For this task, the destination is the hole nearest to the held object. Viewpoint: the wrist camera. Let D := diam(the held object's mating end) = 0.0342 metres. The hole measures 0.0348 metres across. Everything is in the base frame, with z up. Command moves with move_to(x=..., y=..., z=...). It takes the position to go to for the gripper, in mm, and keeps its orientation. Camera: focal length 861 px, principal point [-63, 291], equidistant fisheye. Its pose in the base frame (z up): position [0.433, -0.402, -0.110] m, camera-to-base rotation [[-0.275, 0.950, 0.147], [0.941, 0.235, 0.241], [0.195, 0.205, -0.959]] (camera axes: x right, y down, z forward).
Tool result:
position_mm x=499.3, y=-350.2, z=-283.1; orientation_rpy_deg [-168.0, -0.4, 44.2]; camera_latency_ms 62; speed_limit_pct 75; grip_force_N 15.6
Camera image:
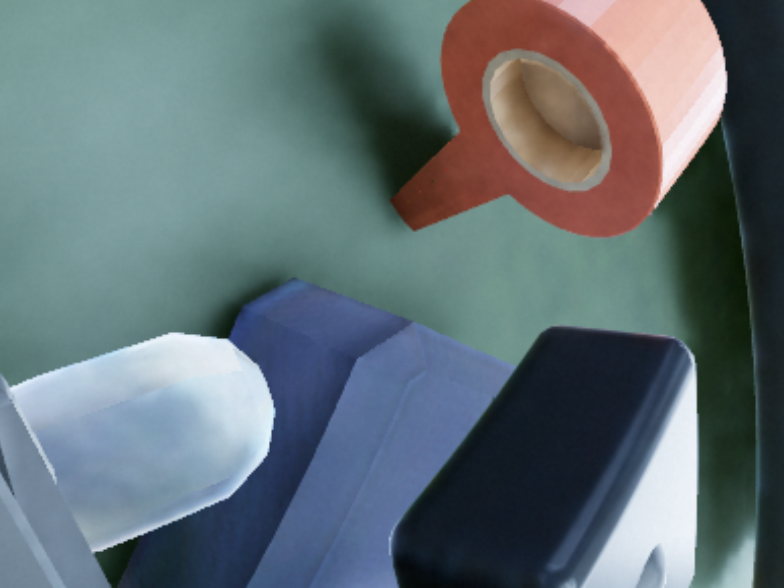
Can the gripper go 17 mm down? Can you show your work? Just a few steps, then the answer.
Now at x=499.3, y=-350.2, z=-283.1
Move by x=0.0, y=0.0, z=-17.0
x: 499.3 + 0.0 = 499.3
y: -350.2 + 0.0 = -350.2
z: -283.1 - 17.0 = -300.1
=> move_to(x=499.3, y=-350.2, z=-300.1)

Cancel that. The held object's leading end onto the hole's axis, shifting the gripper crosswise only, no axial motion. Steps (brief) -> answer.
Now at x=499.3, y=-350.2, z=-283.1
Move by x=1.5, y=1.8, z=-4.5
x: 499.3 + 1.5 = 500.8
y: -350.2 + 1.8 = -348.4
z: -283.1 - 4.5 = -287.6
=> move_to(x=500.8, y=-348.4, z=-287.6)
